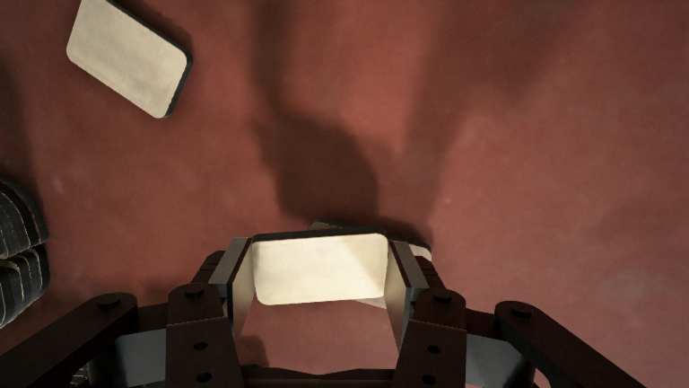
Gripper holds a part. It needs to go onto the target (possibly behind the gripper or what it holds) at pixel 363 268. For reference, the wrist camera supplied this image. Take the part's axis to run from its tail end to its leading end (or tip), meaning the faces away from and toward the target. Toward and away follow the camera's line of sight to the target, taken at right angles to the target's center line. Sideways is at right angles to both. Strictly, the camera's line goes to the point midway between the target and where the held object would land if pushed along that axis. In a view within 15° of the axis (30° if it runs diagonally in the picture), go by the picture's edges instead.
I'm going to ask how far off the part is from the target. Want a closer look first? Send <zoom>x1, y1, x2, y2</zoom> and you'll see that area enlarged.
<zoom>100, 28, 460, 388</zoom>
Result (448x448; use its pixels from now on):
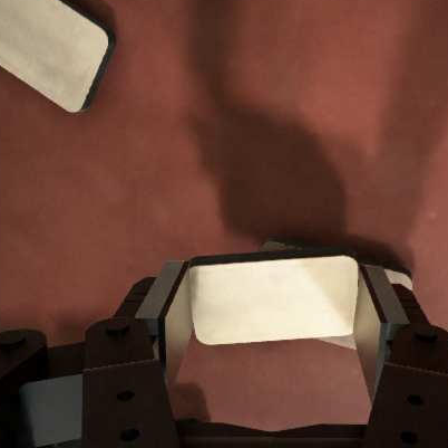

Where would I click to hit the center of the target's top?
(327, 299)

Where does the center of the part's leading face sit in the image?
(274, 291)

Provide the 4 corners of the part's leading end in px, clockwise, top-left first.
(183, 256), (355, 244), (357, 323), (200, 334)

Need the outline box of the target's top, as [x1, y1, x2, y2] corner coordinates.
[247, 237, 416, 361]

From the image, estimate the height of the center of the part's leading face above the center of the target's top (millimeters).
11 mm

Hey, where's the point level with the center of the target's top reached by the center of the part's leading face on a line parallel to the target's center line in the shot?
(284, 276)

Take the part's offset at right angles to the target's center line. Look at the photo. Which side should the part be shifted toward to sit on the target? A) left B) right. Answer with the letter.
B

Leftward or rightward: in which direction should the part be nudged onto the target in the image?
Rightward

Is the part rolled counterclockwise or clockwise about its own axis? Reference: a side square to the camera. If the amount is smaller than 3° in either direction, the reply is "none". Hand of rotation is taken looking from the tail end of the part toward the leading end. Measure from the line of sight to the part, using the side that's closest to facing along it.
Counterclockwise

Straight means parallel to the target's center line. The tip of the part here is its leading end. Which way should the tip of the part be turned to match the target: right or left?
Right

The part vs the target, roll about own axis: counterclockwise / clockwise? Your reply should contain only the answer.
Counterclockwise

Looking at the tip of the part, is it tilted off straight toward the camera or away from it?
Toward

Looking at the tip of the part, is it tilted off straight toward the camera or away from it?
Toward

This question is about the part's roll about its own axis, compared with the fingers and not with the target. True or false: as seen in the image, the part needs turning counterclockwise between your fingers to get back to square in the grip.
False

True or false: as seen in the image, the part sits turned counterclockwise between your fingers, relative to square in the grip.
True
